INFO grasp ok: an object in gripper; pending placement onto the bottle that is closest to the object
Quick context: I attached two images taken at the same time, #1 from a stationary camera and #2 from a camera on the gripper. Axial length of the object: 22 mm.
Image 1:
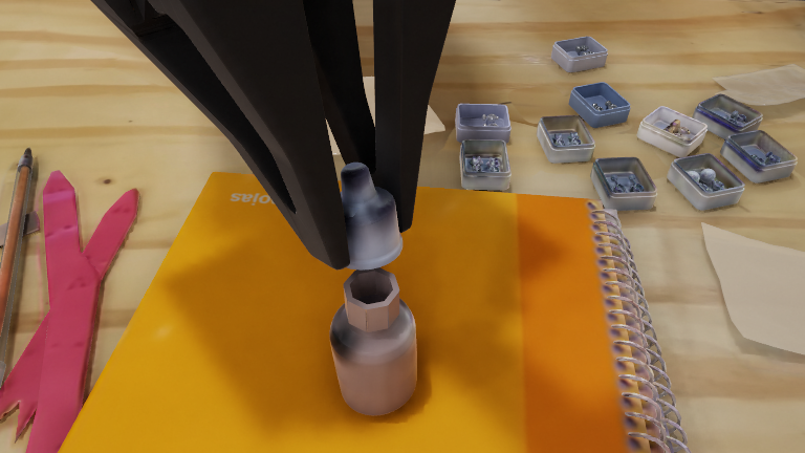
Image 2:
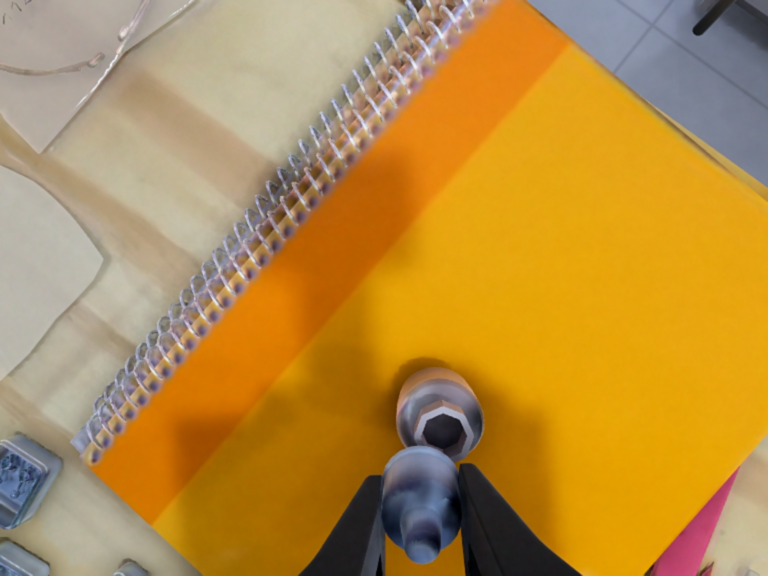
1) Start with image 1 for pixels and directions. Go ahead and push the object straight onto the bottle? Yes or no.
No. Swing the object's back end 6° right and 10° toward the camera, pivoting on its leading end. Shift the object 10.5 mm toward the camera. Then push it straight on.

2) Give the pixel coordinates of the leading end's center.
(367, 248)

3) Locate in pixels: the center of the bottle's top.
(371, 287)

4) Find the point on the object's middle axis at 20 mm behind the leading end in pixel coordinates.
(354, 175)

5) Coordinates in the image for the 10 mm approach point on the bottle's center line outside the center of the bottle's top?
(370, 256)

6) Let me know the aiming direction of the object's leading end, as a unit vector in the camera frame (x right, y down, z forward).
[0.10, 0.82, 0.56]

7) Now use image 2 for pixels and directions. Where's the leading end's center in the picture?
(421, 482)

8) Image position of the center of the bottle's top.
(443, 436)

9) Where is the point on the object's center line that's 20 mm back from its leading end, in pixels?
(422, 544)

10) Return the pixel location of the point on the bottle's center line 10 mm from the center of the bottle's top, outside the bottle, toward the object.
(446, 449)

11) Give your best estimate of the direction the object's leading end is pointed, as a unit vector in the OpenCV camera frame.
[0.06, -0.16, 0.99]

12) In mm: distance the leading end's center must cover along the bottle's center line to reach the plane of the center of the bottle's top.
1.7 mm

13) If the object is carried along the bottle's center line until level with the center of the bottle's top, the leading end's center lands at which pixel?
(421, 479)

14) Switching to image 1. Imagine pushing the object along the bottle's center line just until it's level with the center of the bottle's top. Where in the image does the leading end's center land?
(367, 253)

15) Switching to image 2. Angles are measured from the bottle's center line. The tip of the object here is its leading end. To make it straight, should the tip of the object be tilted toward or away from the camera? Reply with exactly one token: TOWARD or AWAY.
AWAY

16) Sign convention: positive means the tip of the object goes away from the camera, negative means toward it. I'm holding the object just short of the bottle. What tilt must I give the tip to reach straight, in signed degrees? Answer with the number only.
11
